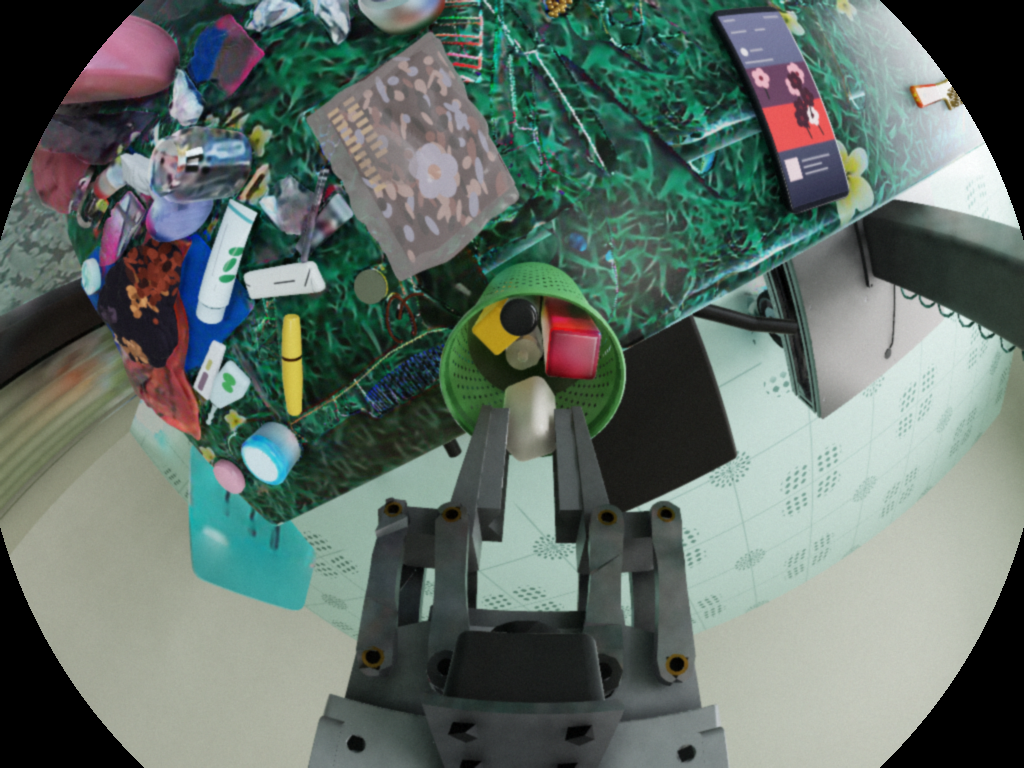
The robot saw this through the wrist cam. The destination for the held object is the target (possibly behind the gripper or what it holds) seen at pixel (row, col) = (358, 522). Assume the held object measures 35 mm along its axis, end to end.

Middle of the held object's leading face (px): (530, 395)
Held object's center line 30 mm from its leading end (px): (529, 440)
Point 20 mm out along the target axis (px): (521, 373)
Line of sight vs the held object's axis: 41.6 degrees
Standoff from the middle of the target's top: 37.0 mm
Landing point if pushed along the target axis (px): (530, 364)
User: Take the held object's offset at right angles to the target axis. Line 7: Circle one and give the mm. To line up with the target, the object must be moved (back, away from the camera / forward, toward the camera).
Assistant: Forward, toward the camera, 3.8 mm
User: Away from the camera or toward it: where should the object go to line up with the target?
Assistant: Toward it
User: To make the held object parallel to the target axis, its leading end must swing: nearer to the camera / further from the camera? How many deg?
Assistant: Further, 12.7 degrees
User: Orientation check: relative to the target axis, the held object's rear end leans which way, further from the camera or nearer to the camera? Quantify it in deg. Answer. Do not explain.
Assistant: Further, 12.7 degrees
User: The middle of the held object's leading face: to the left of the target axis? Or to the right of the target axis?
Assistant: Right
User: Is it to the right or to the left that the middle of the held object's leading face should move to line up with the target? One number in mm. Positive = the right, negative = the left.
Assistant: -4.7
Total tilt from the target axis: 12.8 degrees
